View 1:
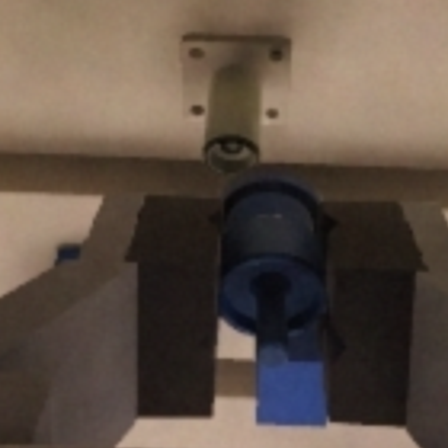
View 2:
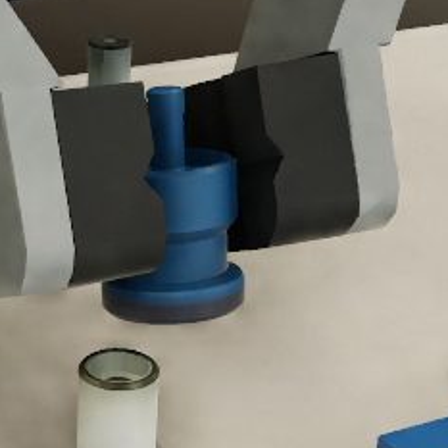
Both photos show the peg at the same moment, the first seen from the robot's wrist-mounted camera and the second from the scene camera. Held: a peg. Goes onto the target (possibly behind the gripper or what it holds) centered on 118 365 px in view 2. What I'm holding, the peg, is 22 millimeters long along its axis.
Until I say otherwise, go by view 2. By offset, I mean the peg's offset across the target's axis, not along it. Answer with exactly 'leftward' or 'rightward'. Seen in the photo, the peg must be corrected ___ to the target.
leftward

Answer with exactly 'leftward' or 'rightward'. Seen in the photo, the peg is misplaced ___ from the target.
rightward

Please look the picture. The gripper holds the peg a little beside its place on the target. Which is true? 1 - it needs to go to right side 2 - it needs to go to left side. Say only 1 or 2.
2

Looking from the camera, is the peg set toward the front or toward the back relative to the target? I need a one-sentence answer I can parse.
It is set toward the back.

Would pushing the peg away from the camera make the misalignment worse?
Yes

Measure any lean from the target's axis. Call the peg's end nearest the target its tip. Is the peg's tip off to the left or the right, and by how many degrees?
The right, 5°

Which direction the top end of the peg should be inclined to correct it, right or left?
It should be inclined to the right.

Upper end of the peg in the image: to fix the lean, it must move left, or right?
right

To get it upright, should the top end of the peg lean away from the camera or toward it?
toward

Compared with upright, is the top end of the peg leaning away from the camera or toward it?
away

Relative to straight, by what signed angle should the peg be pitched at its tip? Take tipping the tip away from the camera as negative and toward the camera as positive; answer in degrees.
-10°
